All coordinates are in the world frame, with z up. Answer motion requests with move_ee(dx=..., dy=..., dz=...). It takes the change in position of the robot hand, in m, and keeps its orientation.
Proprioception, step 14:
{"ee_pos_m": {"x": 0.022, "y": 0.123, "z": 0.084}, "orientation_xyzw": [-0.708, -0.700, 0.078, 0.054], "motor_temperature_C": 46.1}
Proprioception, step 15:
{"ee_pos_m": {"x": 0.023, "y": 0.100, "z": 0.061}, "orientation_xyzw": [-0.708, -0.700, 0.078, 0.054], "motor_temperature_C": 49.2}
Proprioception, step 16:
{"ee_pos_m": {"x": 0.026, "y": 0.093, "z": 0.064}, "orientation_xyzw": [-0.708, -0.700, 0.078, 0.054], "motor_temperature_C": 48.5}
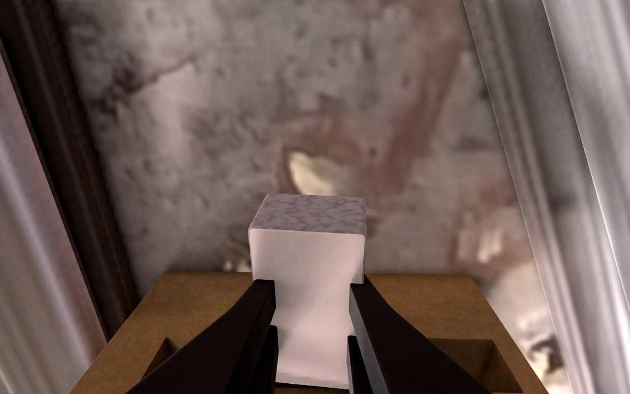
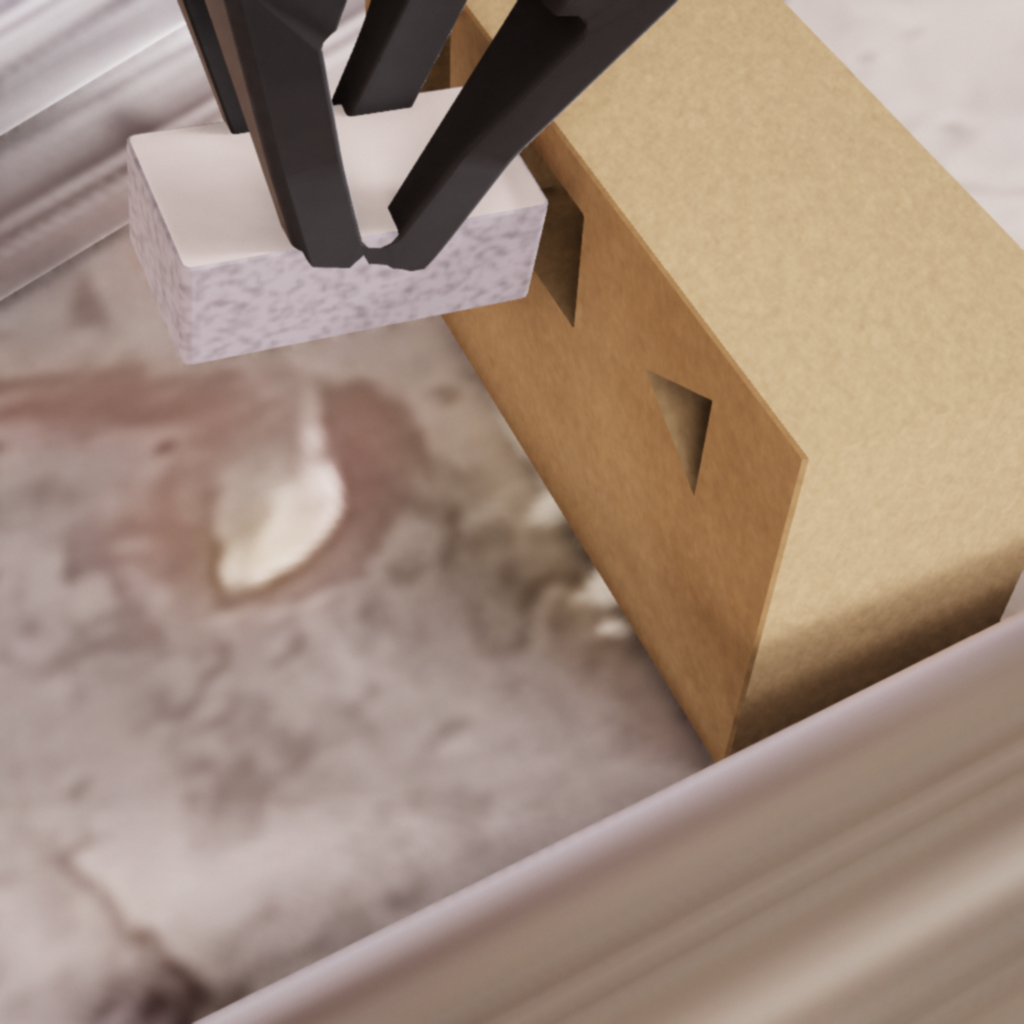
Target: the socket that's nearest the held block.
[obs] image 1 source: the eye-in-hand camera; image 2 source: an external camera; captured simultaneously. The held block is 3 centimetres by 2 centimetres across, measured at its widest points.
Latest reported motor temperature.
48.5 C
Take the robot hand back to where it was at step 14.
move_ee(dx=-0.004, dy=0.030, dz=0.020)
